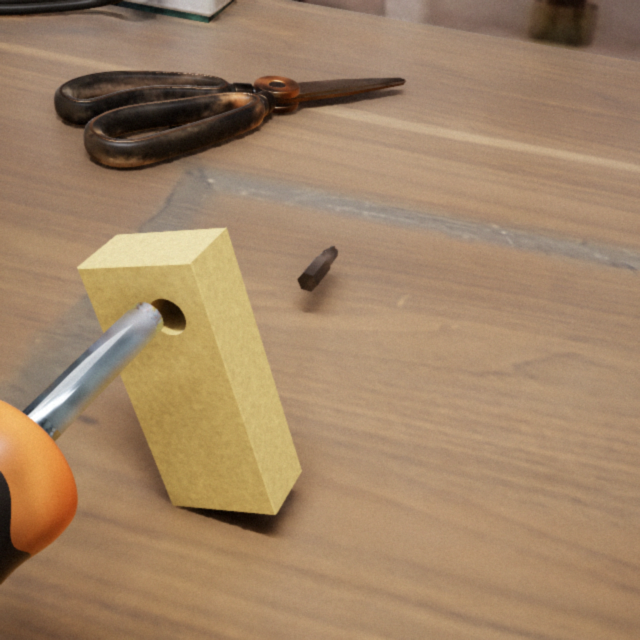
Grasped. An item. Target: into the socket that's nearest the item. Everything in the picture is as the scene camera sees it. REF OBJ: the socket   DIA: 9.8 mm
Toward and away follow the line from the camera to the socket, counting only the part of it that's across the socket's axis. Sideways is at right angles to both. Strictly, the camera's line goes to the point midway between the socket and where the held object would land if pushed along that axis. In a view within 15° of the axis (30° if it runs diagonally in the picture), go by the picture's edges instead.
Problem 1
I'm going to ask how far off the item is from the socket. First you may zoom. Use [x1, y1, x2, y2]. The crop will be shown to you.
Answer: [50, 270, 210, 430]
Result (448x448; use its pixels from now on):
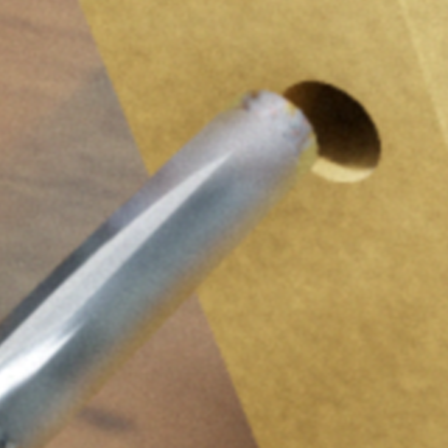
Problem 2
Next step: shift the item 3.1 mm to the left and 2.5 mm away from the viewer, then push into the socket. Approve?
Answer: Not yet. That move goes the wrong way. Move the item 3.1 mm to the right and 2.5 mm away from the viewer. Then slide it straight in.
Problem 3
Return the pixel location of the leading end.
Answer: [273, 133]
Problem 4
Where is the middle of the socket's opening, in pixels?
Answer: [328, 132]
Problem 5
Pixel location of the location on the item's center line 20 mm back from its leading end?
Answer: [132, 274]
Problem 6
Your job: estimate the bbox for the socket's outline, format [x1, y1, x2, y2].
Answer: [276, 80, 380, 182]
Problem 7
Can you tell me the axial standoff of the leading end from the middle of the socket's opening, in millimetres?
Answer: 6.8
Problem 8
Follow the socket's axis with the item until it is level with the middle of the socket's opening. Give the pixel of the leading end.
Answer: [315, 90]
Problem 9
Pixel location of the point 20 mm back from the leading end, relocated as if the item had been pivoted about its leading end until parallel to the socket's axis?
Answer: [133, 272]
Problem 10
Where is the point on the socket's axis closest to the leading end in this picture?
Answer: [286, 175]
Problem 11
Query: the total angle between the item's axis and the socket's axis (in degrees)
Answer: 0.9
